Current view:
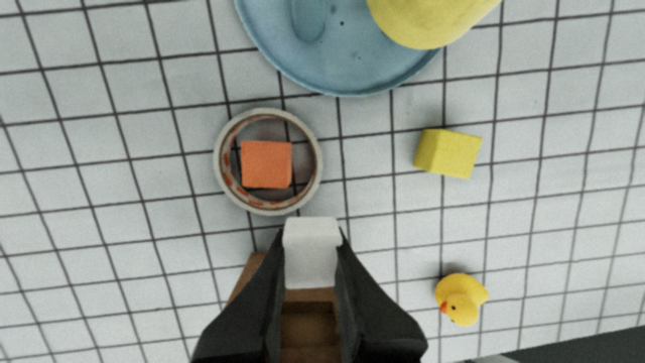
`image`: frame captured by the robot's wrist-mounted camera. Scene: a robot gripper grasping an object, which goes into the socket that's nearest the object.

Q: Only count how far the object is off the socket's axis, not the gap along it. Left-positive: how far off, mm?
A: -3.5 mm

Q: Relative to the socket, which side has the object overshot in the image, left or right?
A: Right

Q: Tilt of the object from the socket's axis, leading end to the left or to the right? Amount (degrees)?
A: right, 1 degree

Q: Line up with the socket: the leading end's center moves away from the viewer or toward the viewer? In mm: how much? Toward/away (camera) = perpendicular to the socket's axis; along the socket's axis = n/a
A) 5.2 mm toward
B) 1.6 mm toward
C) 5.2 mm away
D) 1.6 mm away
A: A

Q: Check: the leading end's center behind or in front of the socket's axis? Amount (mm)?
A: behind, 5.2 mm

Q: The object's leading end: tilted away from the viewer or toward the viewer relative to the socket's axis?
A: away

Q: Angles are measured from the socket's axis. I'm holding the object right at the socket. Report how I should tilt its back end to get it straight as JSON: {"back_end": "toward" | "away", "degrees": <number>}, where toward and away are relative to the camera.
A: {"back_end": "away", "degrees": 4}
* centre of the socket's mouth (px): (306, 321)
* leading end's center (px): (312, 273)
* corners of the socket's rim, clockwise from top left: (279, 301), (333, 300), (339, 345), (271, 348)
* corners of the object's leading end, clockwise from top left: (288, 260), (334, 258), (340, 288), (284, 291)
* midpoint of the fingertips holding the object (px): (312, 237)
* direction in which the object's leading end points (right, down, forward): [-0.01, 0.96, 0.28]
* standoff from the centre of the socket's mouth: 30.5 mm
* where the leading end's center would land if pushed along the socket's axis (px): (311, 314)
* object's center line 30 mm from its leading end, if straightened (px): (312, 228)
